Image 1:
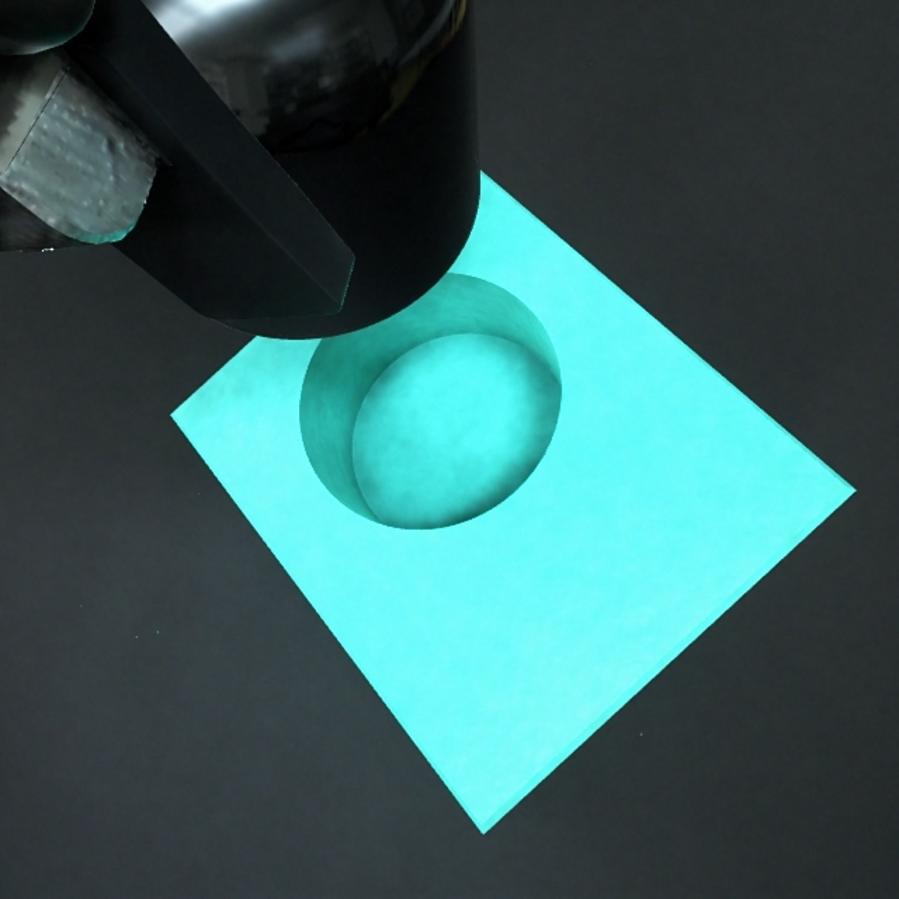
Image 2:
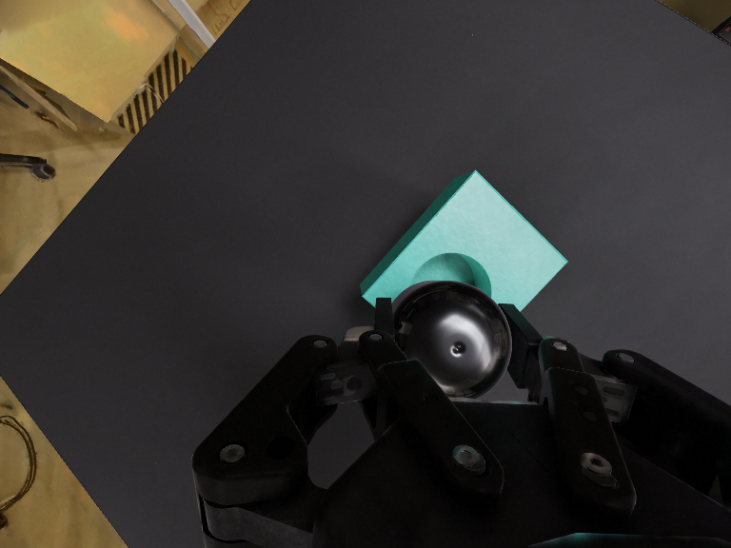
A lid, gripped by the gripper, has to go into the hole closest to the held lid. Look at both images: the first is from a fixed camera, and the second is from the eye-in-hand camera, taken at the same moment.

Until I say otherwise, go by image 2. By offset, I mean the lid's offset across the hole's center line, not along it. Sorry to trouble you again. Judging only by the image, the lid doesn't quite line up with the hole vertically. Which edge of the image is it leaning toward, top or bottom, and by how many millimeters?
Bottom, 10.5 mm
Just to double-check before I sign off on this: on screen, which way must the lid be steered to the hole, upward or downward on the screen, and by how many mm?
Upward, 10.5 mm
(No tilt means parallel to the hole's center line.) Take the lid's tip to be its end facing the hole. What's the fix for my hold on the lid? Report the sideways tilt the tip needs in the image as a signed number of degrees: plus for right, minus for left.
-4°
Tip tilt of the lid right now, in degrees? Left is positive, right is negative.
-4°
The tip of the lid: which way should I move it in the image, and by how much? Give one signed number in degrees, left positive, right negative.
4°
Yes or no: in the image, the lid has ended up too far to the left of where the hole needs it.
Yes
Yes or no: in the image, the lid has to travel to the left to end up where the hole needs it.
No
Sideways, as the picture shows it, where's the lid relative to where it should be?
Too far left
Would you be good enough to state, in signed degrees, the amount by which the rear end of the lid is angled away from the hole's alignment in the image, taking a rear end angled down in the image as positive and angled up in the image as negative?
-10°
